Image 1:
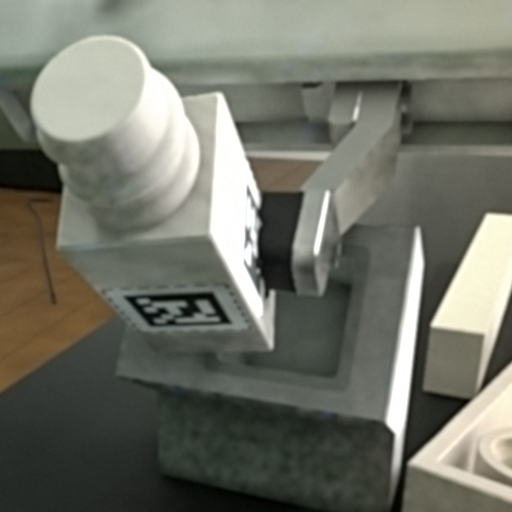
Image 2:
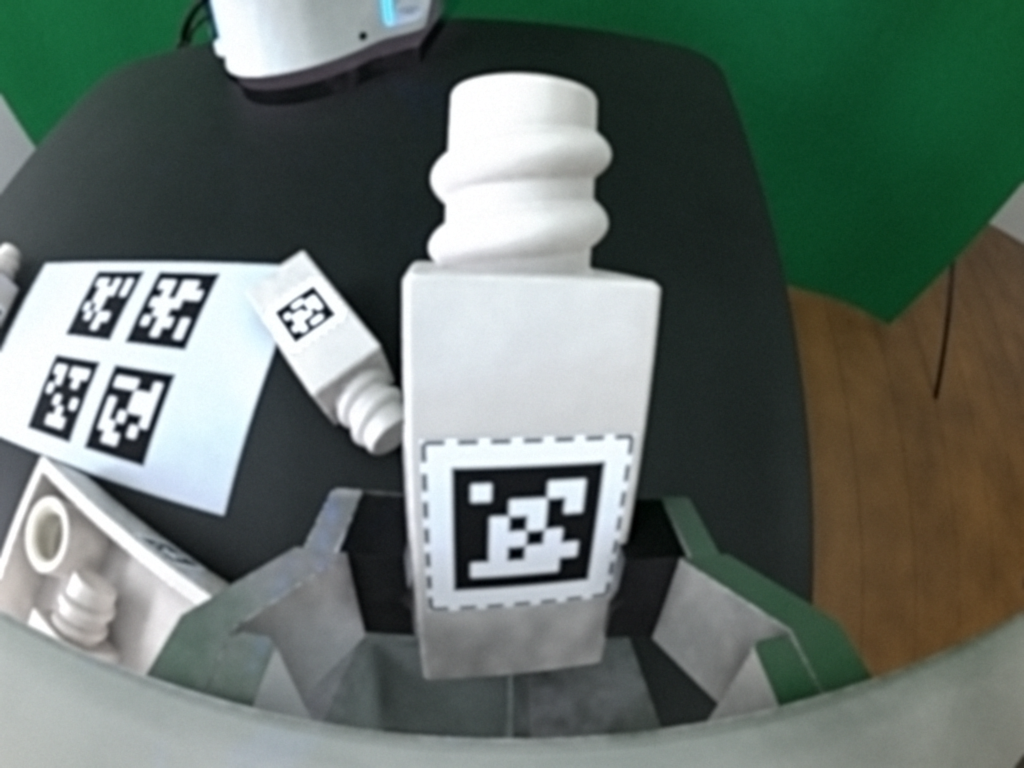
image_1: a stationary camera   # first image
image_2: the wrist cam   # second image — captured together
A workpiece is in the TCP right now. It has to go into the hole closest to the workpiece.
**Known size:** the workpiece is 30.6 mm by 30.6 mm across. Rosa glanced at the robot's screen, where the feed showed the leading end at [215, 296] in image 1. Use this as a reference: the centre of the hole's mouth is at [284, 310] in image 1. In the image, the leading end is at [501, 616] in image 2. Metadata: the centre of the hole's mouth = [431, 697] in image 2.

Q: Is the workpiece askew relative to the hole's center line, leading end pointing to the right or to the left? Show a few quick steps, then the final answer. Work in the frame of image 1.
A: Leading end at [215, 296]
50 mm back along its center line: [157, 202]
If it were straight, that would be at [146, 239]
The difference has a component of 11.3 px to the right
At about 4.81 px/mm, that's 11.3 / 4.81 = 2.3 mm
Its tail end leans asin(2.3 / 50) = 3° that way, so its leading end points to the left
So: Left

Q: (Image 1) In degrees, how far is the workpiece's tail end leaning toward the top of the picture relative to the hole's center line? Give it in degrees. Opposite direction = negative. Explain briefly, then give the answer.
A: Leading end at [215, 296]
50 mm back along its center line: [157, 202]
If it were straight, that would be at [146, 239]
The difference has a component of 35.5 px toward the top of the picture
At about 4.8 px/mm, that's 35.5 / 4.8 = 7.4 mm
Its tail end leans asin(7.4 / 50) = 9° that way, so its leading end points toward the bottom of the picture
So: 9

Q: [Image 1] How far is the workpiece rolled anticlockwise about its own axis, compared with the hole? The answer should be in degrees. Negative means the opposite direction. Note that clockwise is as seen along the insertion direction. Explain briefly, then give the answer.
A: Across its leading end, its midline runs from [158, 299] to [274, 294]
Matched to the hole, that would run from [160, 290] to [273, 303]
So it's rolled about 10° anticlockwise
So: 10

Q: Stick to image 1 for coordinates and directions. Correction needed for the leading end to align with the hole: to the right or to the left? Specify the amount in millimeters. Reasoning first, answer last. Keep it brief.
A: Leading end at [215, 296], hole at [284, 310]
Gap along the axis ≈ 20.9 mm
Pushed straight in, it lands at [235, 313]
Its miss has a component of 49.2 px to the left
Scale that way ≈ 3.63 px/mm
Offset = 49.2 / 3.63 = 13.6 mm
So: 13.6 mm right

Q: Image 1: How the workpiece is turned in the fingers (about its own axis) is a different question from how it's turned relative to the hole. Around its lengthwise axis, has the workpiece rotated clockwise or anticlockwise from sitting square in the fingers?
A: Anticlockwise
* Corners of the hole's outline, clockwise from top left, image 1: [236, 247], [356, 257], [336, 379], [215, 360]
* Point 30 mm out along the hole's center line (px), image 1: [260, 283]
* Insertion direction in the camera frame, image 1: [0.41, 0.19, 0.89]
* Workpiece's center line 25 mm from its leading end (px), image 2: [506, 505]
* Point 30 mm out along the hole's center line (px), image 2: [428, 578]
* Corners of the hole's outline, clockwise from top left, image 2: [372, 642], [511, 654], [512, 762], [332, 741]
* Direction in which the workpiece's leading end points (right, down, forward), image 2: [-0.04, 0.96, 0.28]
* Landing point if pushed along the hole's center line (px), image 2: [497, 693]
